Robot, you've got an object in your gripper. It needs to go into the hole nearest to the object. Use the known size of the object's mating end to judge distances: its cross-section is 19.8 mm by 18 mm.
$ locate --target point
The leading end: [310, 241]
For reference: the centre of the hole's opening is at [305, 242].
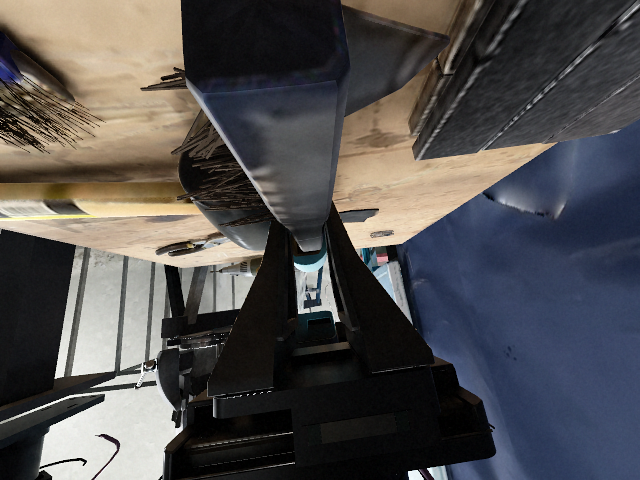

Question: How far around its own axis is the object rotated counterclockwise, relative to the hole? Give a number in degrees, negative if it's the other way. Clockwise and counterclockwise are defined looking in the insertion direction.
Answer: +1
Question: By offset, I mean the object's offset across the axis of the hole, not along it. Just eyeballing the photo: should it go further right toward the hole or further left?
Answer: It should go further left.
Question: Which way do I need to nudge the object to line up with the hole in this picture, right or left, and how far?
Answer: Left, 5.5 mm
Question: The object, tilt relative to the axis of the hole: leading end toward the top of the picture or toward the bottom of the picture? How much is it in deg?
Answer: 5° up
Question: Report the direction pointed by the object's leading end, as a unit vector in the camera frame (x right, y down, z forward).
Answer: [-0.01, 0.17, 0.99]
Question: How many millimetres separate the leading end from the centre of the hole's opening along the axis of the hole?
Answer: Unclear when looking along the axis: probably 0 to 23 mm. A side view would help.
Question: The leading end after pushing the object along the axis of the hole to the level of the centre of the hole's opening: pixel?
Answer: [311, 243]
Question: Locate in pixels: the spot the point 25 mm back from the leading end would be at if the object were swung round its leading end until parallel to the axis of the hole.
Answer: [309, 234]
